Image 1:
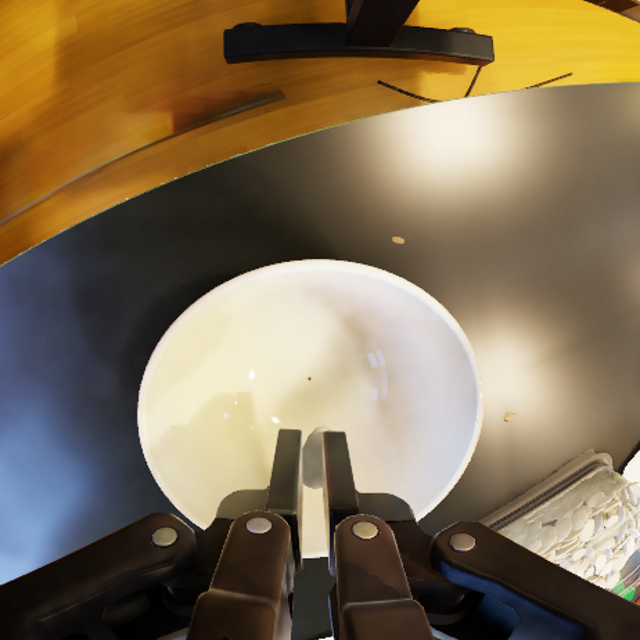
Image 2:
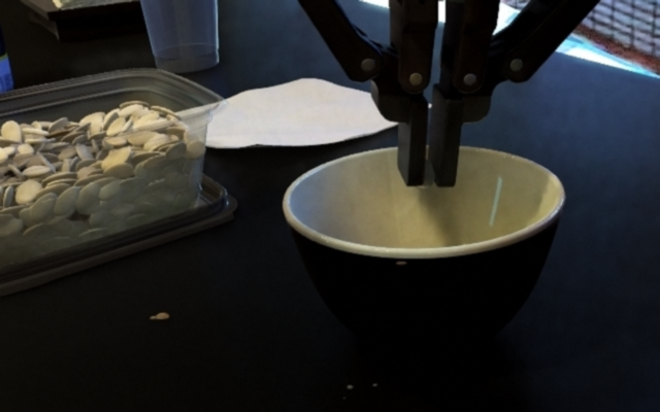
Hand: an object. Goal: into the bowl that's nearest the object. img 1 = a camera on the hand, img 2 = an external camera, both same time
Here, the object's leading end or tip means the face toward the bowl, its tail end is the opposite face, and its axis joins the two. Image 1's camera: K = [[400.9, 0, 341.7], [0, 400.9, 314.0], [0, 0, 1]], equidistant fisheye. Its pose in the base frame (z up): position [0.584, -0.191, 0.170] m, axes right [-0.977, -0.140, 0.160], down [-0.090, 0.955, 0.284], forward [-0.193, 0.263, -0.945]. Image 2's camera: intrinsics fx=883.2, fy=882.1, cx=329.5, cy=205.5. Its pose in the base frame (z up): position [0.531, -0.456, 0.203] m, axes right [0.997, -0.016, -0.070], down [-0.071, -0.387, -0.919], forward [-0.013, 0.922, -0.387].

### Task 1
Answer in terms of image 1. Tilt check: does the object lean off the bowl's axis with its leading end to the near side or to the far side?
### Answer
far side

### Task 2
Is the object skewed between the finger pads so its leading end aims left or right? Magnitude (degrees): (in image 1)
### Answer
Can't tell exactly from this view: somewhere between 17° left and 20° right. I'd look again from closer, or from another side.
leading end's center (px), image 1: (317, 456)
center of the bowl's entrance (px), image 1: (317, 444)
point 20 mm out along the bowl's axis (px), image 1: (325, 485)
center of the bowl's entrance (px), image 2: (421, 190)
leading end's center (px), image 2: (422, 176)
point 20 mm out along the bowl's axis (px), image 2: (419, 144)
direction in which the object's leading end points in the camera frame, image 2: [0.02, 0.78, 0.62]
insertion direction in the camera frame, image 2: [0.07, 0.92, 0.39]
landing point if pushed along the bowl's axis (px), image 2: (422, 189)
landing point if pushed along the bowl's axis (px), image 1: (315, 446)
